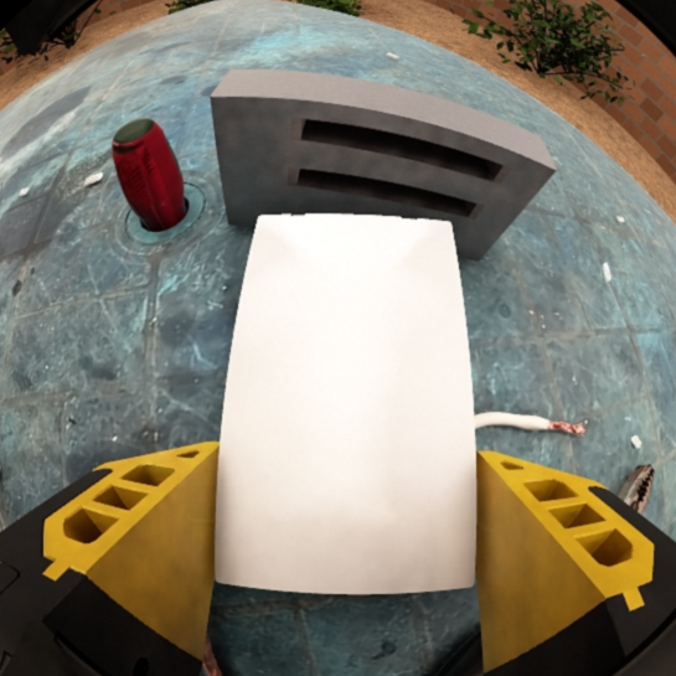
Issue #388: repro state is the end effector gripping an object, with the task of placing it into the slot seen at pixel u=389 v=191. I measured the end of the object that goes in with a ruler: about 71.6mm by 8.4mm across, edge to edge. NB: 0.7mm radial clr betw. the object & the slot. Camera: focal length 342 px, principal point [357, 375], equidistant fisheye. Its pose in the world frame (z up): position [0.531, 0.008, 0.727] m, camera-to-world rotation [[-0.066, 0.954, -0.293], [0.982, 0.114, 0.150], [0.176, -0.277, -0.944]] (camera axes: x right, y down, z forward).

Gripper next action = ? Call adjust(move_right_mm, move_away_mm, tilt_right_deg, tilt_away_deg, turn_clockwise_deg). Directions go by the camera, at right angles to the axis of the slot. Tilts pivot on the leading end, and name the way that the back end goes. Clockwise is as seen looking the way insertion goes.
adjust(13.1, -0.9, -1, 1, 10)
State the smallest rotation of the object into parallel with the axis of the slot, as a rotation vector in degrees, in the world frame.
[0, 2, -1]
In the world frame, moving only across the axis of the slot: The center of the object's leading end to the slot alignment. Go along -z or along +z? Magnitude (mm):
+z, 3.5 mm
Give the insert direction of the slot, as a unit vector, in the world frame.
[-1.00, -0.03, 0.00]
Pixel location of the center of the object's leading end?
[354, 220]
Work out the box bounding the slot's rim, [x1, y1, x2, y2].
[296, 169, 476, 214]
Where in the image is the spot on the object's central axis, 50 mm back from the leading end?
[350, 341]
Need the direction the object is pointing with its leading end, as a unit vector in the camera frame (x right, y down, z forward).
[0.02, -0.95, 0.31]
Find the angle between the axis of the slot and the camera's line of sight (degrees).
42°
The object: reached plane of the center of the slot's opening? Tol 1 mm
No
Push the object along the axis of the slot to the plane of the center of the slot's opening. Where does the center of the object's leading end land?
[356, 192]
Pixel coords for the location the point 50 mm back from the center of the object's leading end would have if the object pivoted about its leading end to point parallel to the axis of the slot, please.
[347, 343]
